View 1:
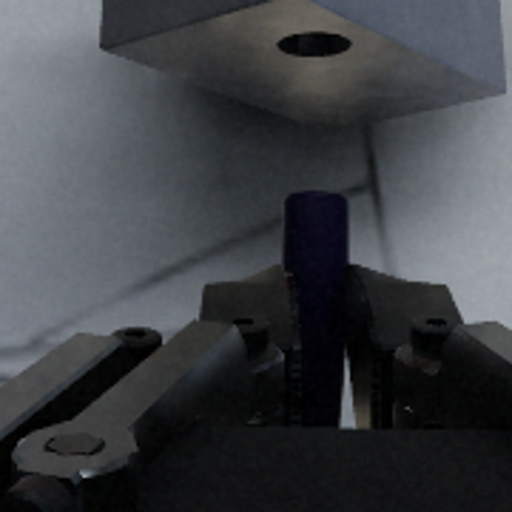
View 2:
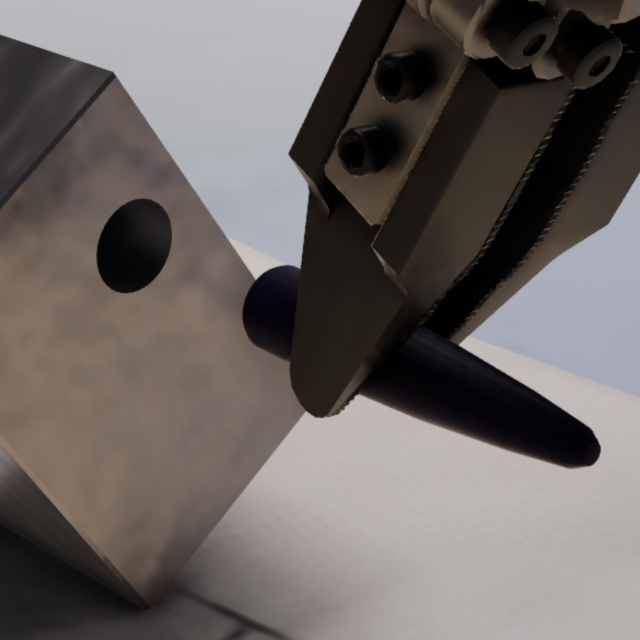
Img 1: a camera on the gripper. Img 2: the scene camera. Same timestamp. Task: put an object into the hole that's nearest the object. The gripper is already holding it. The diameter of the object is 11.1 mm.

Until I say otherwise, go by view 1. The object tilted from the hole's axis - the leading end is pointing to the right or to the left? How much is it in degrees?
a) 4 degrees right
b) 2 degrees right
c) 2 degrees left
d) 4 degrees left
b
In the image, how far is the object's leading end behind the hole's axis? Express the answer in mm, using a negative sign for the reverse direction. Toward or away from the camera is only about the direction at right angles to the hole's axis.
0.1
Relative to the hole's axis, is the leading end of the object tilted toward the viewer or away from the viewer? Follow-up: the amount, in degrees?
Toward, 1 degree
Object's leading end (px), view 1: (316, 197)
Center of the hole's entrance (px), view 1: (314, 44)
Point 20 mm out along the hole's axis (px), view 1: (316, 156)
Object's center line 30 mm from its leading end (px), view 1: (314, 383)
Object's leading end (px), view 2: (272, 305)
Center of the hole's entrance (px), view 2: (134, 246)
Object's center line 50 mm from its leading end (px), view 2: (578, 448)
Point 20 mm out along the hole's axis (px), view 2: (235, 287)
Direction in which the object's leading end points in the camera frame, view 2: [-0.63, -0.28, 0.73]
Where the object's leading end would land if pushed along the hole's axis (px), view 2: (133, 247)
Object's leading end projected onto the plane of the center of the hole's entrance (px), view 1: (313, 45)
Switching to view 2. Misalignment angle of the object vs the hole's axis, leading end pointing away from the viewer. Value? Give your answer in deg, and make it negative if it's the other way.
1
